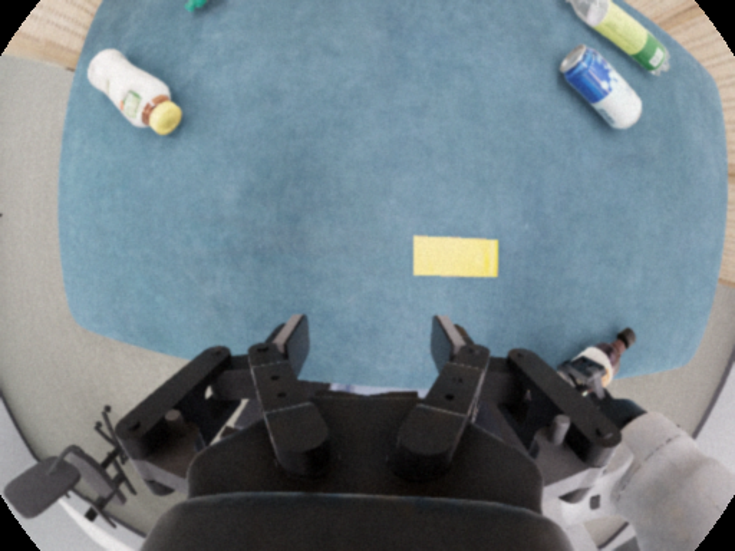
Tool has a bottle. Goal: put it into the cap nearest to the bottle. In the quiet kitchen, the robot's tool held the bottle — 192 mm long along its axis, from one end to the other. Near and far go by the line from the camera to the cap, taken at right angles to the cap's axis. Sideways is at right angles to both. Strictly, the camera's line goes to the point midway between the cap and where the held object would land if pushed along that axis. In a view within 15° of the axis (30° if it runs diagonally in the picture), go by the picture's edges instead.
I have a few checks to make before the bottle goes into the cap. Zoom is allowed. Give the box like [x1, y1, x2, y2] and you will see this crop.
[550, 260, 700, 410]
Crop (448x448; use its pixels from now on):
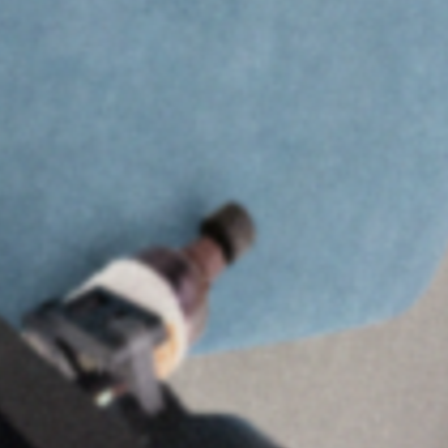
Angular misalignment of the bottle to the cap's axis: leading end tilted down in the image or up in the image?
Up
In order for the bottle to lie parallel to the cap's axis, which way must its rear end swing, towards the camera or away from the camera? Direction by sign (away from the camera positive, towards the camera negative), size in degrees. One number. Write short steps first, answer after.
If it were straight, the bottle would be seen about 58° from end-on
It's seen about 51° from end-on
Its rear end leans 58 - 51 = 7° towards the camera, so its leading end points away from the camera
Answer: +7
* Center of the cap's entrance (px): (216, 243)
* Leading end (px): (207, 256)
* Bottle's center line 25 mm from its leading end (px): (180, 282)
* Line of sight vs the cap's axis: 57 degrees
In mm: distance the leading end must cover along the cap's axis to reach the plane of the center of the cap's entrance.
Hard to tell at this size: roughly 0 to 39 mm. A closer look would settle it.
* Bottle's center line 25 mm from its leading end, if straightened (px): (175, 280)
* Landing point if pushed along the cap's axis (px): (223, 244)
